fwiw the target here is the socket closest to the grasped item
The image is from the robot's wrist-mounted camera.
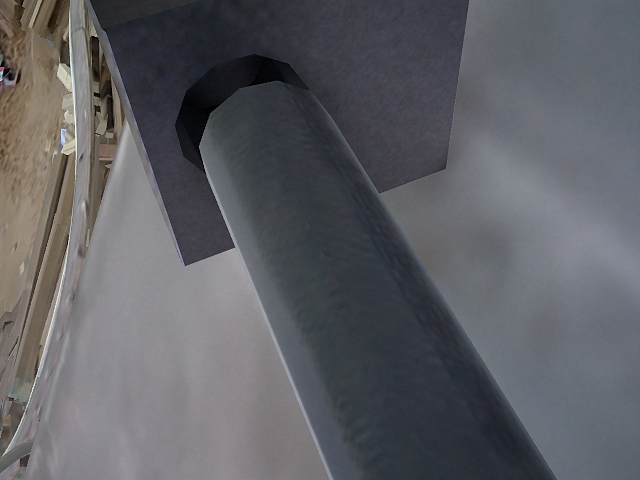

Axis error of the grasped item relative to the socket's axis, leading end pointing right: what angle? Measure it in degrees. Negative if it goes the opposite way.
2
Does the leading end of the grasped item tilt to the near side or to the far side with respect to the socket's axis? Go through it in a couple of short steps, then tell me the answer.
If it were straight, the grasped item would be seen about 46° from end-on
It's seen about 41° from end-on
Its tail end leans 46 - 41 = 5° to the near side, so its leading end points to the far side
Answer: far side
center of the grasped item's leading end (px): (268,145)
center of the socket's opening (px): (246,122)
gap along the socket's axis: 10.6 mm
